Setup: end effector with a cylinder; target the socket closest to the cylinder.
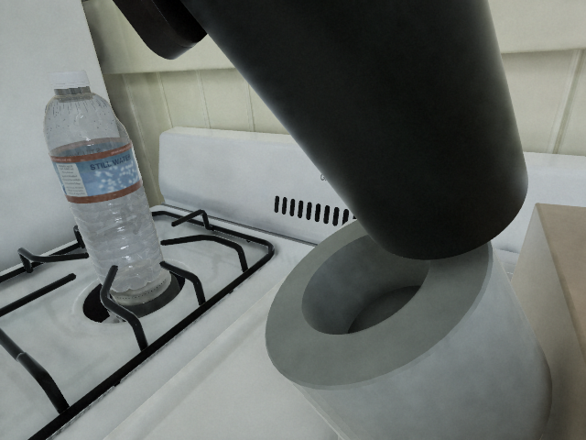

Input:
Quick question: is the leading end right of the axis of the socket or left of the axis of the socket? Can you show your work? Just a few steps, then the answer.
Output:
Leading end at (434, 192), socket at (360, 275)
Gap along the axis ≈ 12.6 mm
Pushed straight in, it lands at (452, 228)
Its miss has a component of 103.8 px right
Scale that way ≈ 3.56 px/mm
Offset = 103.8 / 3.56 = 29.2 mm
So: right
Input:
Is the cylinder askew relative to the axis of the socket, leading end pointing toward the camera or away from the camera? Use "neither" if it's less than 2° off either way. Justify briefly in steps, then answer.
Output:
If it were straight, the cylinder would be seen about 62° from end-on
It's seen about 41° from end-on
Its rear end leans 62 - 41 = 21° toward the camera, so its leading end points away from the camera
So: away
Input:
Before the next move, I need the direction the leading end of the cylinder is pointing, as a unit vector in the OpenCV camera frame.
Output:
[0.56, 0.53, 0.63]
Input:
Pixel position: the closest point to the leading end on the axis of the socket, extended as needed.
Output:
(339, 244)
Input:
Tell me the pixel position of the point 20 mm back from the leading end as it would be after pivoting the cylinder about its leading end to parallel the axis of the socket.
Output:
(401, 127)
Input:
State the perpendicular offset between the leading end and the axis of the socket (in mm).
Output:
29.2 mm
